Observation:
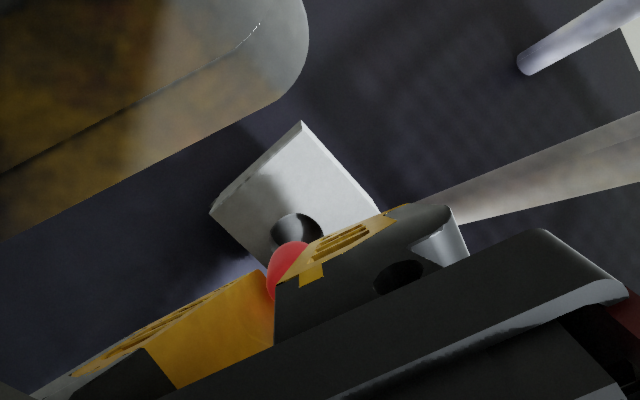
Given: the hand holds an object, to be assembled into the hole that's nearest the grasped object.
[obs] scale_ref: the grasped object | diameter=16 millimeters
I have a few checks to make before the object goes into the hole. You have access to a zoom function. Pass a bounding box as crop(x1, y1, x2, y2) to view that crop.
crop(220, 170, 370, 320)
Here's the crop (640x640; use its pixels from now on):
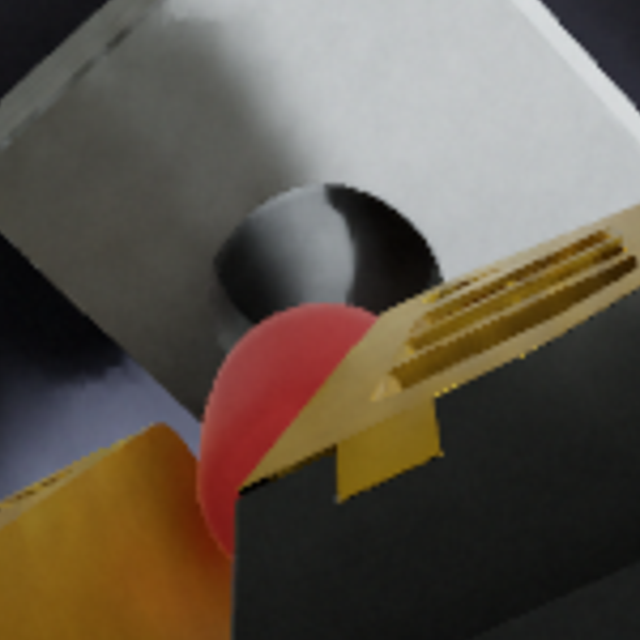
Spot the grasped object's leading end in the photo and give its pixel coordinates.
(326,409)
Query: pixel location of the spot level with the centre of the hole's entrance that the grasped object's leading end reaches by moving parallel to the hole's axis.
(325,351)
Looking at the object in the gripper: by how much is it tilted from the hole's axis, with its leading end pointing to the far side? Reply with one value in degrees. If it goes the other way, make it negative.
+3
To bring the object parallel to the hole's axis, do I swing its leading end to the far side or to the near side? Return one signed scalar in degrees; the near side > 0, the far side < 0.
+3
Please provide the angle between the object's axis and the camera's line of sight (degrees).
22°
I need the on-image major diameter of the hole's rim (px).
239 px
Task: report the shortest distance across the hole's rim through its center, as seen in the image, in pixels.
219 px
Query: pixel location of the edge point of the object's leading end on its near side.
(324,299)
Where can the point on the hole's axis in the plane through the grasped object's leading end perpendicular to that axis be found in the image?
(326,351)
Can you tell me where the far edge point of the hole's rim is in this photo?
(327,405)
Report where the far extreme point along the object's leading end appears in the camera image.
(328,516)
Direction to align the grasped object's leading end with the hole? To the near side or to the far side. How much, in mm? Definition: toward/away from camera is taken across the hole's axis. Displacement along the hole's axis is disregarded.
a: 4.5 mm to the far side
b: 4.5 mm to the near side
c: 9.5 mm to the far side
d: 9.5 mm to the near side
b
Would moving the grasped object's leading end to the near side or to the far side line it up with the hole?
Near side
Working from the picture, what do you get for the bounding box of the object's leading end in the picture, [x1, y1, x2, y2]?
[211, 300, 440, 515]
